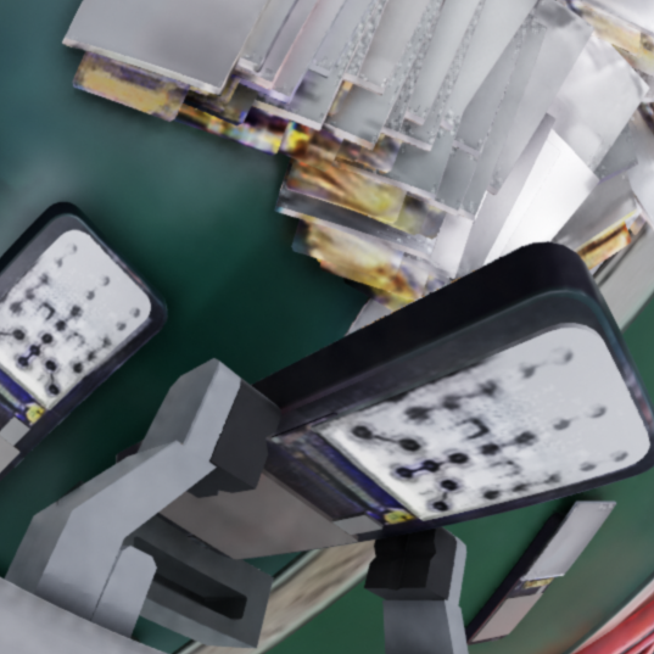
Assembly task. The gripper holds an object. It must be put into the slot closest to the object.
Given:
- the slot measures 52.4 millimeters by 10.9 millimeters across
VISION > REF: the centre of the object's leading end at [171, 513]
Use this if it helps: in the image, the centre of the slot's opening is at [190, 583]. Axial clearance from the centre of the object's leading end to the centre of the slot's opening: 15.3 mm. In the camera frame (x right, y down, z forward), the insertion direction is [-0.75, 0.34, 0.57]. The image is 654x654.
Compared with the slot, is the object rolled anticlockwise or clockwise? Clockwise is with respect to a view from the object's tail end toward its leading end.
Clockwise

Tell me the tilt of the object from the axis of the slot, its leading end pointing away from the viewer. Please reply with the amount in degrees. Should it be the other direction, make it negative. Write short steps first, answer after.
If it were straight, the object would be seen about 36° from end-on
It's seen about 32° from end-on
Its tail end leans 36 - 32 = 4° toward the viewer, so its leading end points away from the viewer
So: 4

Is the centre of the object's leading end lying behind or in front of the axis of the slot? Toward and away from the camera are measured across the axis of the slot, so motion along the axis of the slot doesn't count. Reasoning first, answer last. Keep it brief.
Leading end at [171, 513], slot at [190, 583]
Gap along the axis ≈ 15.3 mm
Pushed straight in, it lands at [145, 518]
Its miss has a component of 35.2 px toward the viewer
Scale that way ≈ 2.43 px/mm
Offset = 35.2 / 2.43 = 14.5 mm
So: In front

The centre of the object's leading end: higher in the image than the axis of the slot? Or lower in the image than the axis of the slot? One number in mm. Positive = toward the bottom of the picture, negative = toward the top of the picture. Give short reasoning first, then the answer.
Leading end at [171, 513], slot at [190, 583]
Gap along the axis ≈ 15.3 mm
Pushed straight in, it lands at [145, 518]
Its miss has a component of 69.6 px toward the top of the picture
Scale that way ≈ 2.96 px/mm
Offset = 69.6 / 2.96 = 23.5 mm
So: -23.5
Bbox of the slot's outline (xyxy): [133, 536, 245, 620]
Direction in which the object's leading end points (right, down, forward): [-0.69, 0.35, 0.63]
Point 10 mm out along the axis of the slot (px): [209, 582]
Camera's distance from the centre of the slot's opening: 18.3 cm
